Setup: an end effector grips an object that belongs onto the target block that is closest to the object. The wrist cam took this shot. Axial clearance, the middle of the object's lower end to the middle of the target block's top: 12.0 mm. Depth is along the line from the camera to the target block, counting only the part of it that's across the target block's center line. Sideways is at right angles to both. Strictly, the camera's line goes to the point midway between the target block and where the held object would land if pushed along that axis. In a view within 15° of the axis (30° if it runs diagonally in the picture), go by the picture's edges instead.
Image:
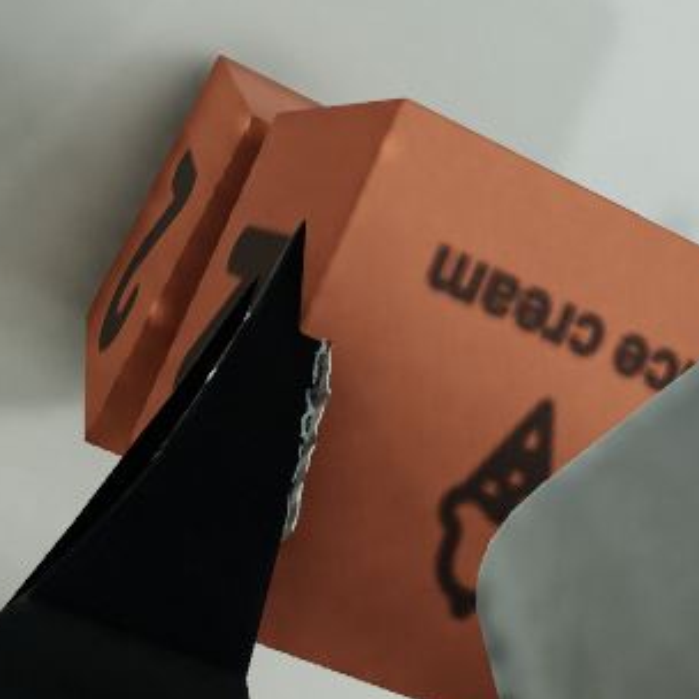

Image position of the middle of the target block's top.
[331, 354]

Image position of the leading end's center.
[370, 370]

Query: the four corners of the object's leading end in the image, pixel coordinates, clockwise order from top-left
[276, 110], [605, 269], [458, 616], [109, 482]

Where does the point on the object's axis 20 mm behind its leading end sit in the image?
[422, 397]

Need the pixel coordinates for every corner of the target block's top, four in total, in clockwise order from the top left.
[250, 112], [573, 267], [403, 568], [82, 443]

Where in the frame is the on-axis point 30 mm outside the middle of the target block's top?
[374, 450]

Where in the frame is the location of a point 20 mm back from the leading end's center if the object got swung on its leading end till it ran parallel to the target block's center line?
[403, 437]

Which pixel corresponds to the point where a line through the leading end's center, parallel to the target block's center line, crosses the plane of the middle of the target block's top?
[353, 336]

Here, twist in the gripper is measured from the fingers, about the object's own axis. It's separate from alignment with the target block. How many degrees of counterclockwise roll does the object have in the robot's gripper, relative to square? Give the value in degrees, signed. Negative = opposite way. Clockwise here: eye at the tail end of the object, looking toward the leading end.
0

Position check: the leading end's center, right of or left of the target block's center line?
Right

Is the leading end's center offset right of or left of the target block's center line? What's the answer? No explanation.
Right

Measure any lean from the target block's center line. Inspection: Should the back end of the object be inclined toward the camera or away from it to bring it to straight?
The back end should be inclined 9° away from the camera.

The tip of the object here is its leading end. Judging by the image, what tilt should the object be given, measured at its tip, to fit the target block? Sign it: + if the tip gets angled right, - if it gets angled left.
11°

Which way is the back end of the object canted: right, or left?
It's canted right.

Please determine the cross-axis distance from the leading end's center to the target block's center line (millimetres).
3.7
